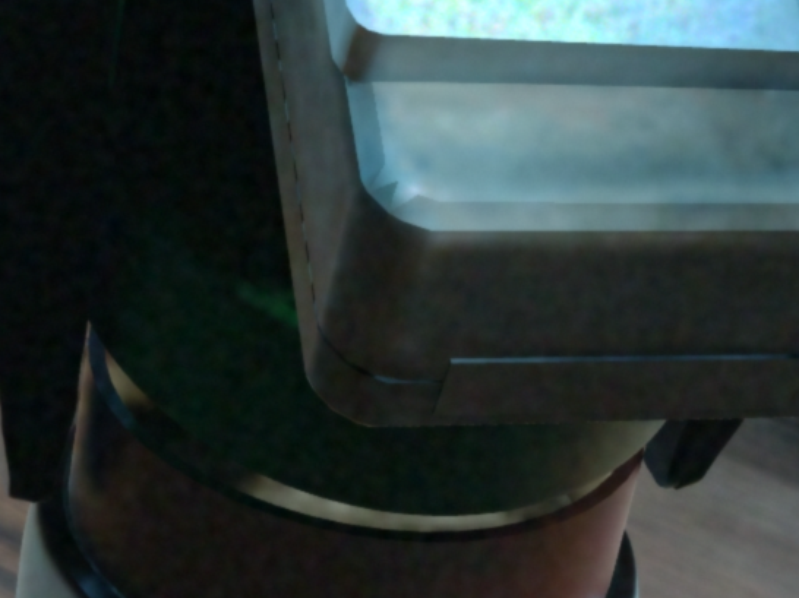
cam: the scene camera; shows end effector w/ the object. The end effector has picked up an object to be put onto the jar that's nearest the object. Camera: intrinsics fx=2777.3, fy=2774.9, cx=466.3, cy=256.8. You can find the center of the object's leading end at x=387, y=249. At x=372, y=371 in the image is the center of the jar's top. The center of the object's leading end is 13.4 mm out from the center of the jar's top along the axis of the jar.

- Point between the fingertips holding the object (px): x=357, y=451
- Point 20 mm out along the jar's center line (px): x=405, y=205
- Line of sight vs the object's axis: 44 deg
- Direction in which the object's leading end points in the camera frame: [-0.25, 0.65, 0.72]
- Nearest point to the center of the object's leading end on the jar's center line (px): x=394, y=261
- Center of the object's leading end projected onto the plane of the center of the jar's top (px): x=365, y=358

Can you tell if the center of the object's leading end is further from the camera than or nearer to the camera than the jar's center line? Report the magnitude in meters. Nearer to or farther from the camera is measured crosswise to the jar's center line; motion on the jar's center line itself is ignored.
Further, 0.0023 m

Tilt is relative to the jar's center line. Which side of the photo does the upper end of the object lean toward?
The right.

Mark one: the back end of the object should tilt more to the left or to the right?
left

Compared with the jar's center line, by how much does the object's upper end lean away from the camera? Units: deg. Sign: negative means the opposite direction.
-17

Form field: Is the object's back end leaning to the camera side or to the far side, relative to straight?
The back end leans 17° to the camera side.
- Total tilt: 18 deg
